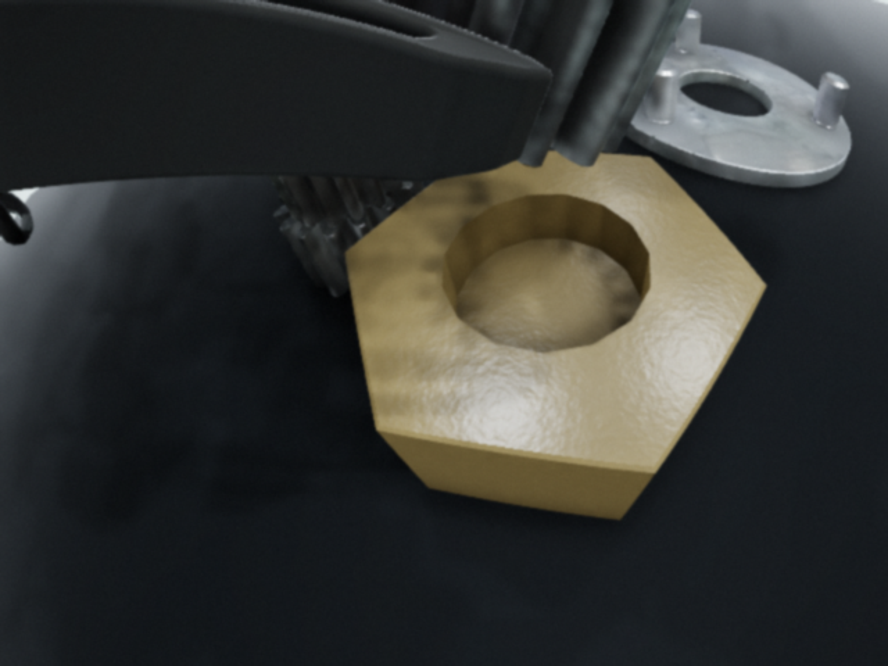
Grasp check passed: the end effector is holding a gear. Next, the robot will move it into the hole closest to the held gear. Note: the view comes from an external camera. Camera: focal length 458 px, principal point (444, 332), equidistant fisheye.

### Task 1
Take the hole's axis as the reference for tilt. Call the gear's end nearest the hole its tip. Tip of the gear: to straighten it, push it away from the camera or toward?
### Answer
Away
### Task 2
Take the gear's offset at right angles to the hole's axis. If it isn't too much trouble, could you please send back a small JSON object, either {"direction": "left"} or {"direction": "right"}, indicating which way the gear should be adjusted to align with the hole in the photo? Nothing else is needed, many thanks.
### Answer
{"direction": "right"}
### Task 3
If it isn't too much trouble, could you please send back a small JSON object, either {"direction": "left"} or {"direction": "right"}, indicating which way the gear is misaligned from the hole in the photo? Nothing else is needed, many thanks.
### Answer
{"direction": "left"}
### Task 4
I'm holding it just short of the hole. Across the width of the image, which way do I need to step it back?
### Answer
To the right.
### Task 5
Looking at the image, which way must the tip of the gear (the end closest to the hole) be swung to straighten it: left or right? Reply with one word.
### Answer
right
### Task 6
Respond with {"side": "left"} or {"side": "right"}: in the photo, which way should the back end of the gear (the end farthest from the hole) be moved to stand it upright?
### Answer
{"side": "left"}
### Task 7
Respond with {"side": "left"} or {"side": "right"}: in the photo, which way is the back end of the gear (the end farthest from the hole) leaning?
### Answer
{"side": "right"}
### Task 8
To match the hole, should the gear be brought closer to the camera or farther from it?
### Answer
Farther
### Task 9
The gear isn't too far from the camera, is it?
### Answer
No, it isn't.
